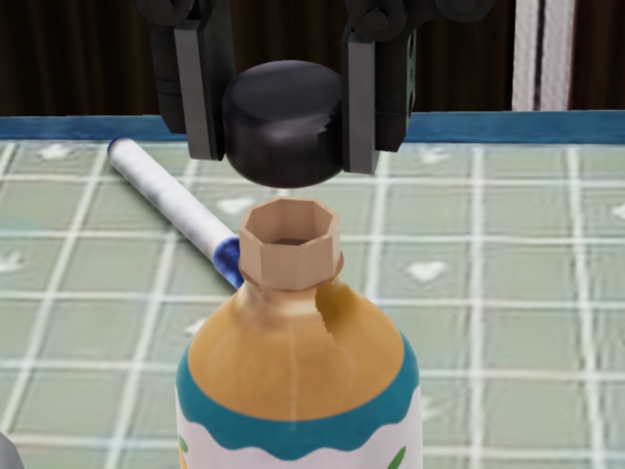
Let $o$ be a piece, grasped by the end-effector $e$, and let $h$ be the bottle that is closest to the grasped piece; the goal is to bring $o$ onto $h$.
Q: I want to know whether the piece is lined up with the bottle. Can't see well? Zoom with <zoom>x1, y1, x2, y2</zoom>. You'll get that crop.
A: <zoom>150, 50, 450, 350</zoom>
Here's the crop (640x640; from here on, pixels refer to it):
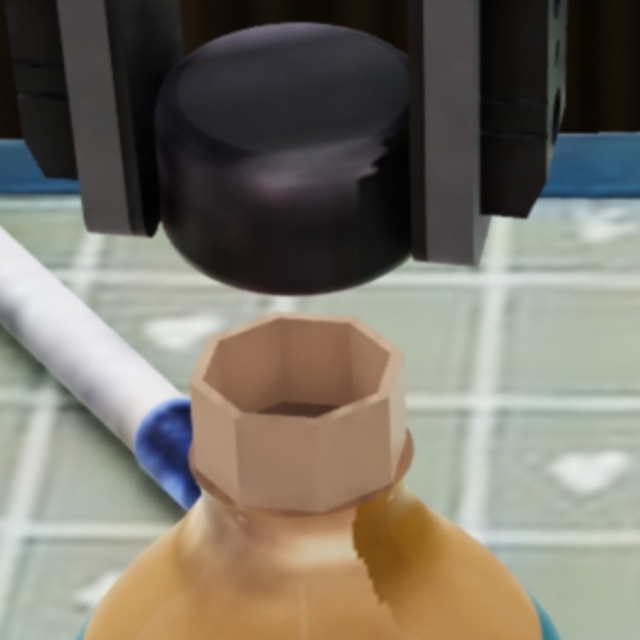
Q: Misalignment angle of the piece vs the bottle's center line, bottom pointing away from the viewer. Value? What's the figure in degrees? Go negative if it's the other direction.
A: 4
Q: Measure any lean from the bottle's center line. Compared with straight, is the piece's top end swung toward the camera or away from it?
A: The top end is swung toward the camera.
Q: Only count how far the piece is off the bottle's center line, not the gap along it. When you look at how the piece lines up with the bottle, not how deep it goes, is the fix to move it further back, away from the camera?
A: Yes
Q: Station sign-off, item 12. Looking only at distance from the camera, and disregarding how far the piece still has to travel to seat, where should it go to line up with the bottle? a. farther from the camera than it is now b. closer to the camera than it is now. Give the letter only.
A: a
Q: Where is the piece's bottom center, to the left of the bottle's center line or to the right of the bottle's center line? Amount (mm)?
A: Right, 1.2 mm
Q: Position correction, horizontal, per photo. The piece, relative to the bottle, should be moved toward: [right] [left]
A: Left
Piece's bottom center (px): (298, 225)
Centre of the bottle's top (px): (295, 366)
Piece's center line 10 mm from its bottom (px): (296, 148)
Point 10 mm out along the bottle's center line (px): (291, 291)
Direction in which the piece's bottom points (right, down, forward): [0.02, 0.80, 0.60]
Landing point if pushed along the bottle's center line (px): (307, 387)
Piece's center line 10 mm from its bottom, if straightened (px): (294, 145)
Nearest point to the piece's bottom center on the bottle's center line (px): (286, 204)
